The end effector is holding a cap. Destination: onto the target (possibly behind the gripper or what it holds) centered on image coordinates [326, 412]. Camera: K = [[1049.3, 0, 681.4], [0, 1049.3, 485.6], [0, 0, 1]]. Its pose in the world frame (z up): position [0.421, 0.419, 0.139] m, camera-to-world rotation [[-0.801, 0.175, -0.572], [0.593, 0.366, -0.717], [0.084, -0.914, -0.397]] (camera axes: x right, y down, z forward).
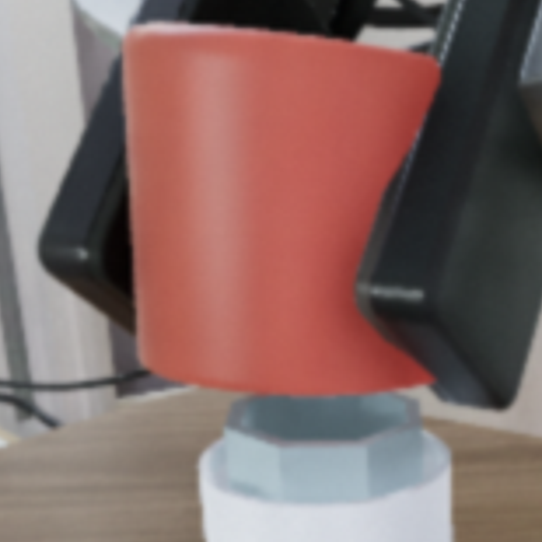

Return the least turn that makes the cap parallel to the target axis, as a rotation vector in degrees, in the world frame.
[-4, 4, 0]

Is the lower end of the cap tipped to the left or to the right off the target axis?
left

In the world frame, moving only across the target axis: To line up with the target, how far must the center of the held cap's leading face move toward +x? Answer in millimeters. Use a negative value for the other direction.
-3.0

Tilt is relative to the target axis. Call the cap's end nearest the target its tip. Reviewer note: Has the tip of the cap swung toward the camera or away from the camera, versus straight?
The tip has swung 5° toward the camera.

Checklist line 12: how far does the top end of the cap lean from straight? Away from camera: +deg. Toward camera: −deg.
5°

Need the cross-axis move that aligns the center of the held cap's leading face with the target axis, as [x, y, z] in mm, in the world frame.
[-3.0, -3.6, 0.0]

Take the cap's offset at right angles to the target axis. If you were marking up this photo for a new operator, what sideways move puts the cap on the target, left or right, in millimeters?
Right, 1.7 mm

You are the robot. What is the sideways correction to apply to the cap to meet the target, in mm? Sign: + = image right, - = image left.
+1.7 mm

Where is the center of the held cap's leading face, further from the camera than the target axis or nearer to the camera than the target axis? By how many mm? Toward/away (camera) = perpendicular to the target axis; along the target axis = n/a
4.3 mm nearer

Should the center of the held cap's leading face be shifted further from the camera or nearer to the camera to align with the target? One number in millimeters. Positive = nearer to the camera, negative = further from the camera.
-4.3

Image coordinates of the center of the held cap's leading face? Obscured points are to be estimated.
[303, 361]

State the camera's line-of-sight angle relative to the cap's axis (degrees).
78

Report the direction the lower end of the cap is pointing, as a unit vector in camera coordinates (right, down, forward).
[-0.09, 0.95, 0.30]

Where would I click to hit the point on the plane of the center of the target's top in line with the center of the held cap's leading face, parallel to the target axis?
[308, 429]

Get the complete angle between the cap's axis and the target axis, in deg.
6
